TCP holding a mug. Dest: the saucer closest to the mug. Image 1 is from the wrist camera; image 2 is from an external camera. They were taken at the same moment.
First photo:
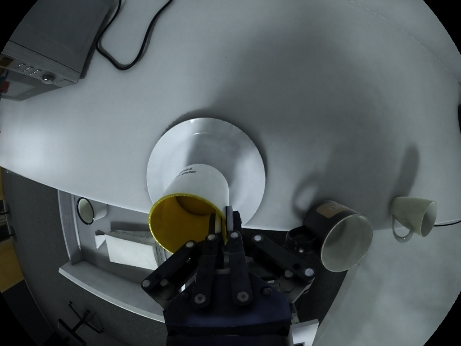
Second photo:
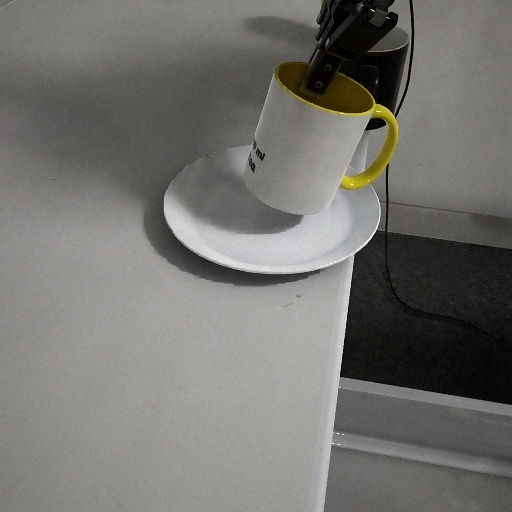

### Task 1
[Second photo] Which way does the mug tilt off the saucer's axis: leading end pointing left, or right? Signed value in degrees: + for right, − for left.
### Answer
-15
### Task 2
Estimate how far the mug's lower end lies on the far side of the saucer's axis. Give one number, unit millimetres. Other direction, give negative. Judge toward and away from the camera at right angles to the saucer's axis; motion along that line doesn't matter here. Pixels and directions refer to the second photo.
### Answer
0
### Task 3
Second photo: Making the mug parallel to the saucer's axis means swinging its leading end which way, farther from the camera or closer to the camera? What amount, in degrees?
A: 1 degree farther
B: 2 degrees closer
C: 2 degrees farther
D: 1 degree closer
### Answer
C
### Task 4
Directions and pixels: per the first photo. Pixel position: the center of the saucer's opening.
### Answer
(202, 180)
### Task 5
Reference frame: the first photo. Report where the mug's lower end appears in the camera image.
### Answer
(200, 190)
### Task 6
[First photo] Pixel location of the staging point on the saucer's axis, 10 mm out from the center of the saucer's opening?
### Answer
(201, 181)
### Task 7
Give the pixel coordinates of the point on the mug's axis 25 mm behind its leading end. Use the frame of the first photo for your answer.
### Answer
(198, 198)
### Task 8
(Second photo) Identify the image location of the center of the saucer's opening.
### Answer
(272, 199)
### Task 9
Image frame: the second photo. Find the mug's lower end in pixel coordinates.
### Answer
(287, 187)
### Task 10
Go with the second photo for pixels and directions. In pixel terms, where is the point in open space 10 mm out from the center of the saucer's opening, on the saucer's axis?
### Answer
(272, 190)
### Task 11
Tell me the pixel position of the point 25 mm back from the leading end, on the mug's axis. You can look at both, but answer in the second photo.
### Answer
(296, 163)
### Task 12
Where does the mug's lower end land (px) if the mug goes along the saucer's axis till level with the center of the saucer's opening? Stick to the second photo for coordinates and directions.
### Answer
(286, 200)
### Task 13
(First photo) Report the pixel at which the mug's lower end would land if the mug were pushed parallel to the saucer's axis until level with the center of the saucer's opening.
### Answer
(202, 188)
